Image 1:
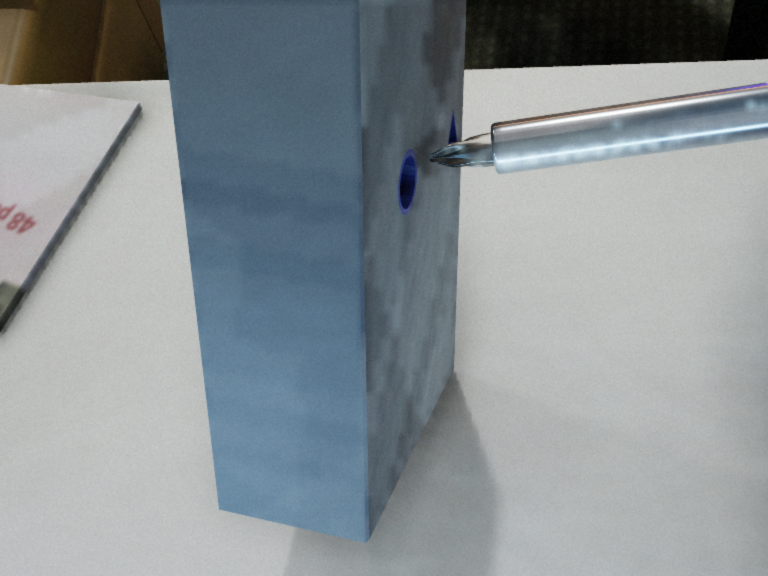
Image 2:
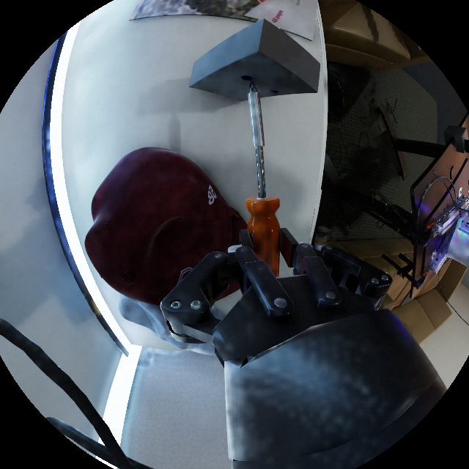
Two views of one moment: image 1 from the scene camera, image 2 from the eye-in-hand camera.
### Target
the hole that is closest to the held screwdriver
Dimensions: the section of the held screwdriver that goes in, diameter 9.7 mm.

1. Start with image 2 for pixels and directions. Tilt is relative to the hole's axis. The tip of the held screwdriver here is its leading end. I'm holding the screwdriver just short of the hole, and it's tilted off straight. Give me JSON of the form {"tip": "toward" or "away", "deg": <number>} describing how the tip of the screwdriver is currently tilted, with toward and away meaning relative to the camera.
{"tip": "away", "deg": 3}

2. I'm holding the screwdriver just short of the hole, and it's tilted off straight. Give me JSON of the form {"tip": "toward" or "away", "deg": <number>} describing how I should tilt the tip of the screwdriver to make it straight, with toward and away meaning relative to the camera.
{"tip": "toward", "deg": 3}

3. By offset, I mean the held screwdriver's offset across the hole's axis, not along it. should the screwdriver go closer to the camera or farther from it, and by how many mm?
farther from the camera, 2.6 mm

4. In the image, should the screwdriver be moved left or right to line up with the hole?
Left

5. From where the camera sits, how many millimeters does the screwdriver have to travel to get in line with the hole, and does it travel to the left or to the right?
4.2 mm, to the left

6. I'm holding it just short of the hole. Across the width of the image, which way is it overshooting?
To the right.

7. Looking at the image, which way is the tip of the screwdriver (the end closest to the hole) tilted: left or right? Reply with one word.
left

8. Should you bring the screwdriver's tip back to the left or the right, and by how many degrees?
The right, 14°
